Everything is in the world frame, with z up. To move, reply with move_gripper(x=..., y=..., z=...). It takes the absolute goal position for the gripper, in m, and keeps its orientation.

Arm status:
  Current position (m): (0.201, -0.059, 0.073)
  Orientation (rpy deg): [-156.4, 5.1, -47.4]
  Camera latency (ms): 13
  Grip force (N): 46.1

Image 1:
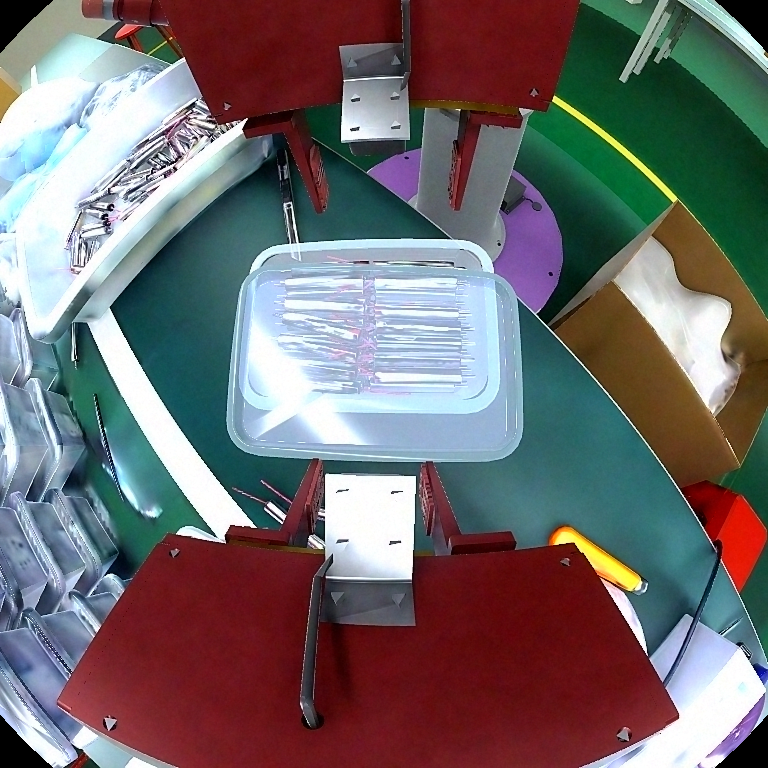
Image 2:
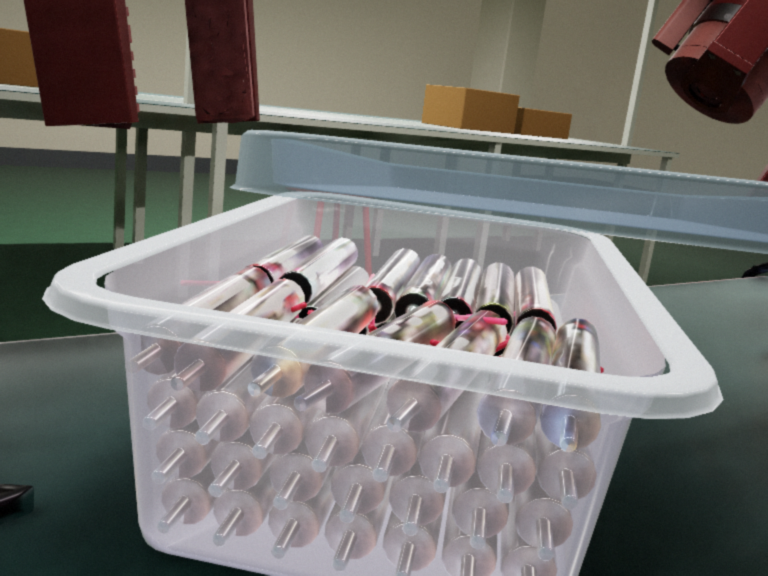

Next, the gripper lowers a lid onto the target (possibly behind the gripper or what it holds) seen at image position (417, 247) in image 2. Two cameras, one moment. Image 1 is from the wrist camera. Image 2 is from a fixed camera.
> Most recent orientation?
[-156.4, 5.1, -47.4]
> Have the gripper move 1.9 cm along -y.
move_gripper(x=0.201, y=-0.078, z=0.073)
